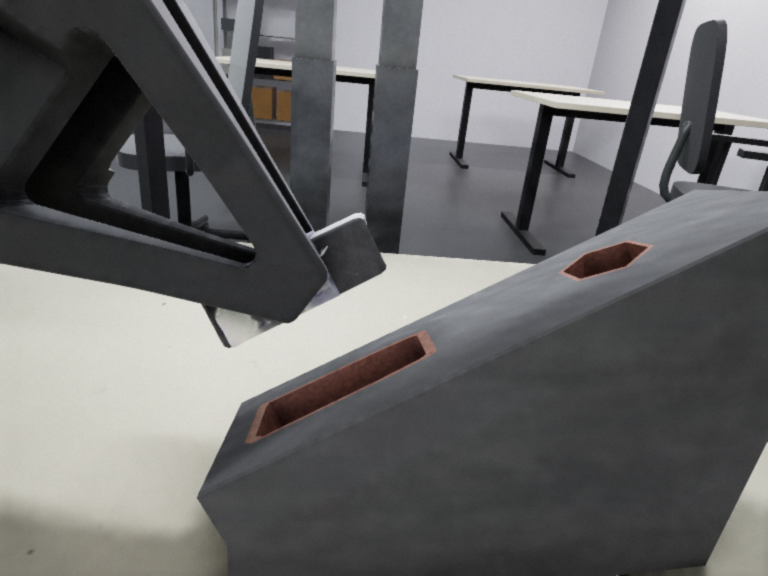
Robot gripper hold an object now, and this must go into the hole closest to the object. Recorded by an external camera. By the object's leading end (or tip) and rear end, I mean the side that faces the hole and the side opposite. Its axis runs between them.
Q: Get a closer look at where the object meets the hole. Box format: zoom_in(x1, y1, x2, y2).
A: zoom_in(180, 210, 490, 520)
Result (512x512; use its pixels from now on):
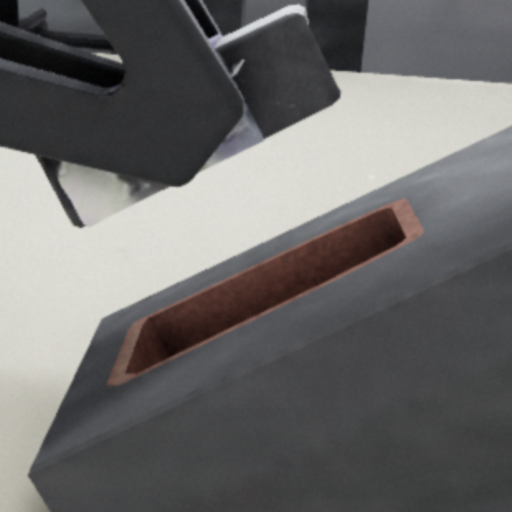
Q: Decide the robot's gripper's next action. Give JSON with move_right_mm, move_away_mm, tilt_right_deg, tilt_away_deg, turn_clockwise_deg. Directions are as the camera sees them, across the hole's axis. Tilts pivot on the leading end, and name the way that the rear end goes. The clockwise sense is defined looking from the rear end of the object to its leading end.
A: {"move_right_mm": -1.9, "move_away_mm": -6.5, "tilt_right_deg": 0, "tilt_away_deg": 0, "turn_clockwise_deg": 1}
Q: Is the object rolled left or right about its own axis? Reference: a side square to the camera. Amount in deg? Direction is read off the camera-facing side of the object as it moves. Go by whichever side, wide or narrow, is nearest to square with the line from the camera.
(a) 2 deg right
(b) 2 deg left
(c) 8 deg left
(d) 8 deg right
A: c
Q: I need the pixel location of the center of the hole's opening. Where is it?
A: x=266, y=285
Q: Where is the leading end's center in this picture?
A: x=213, y=154
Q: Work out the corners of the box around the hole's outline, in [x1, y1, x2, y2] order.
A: [124, 208, 405, 373]
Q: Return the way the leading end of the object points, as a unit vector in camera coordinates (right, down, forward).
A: [0.42, 0.88, 0.21]
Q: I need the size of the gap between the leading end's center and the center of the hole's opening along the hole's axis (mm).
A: 18.9 mm
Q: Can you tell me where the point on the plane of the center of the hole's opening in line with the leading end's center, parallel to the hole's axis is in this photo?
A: x=271, y=266
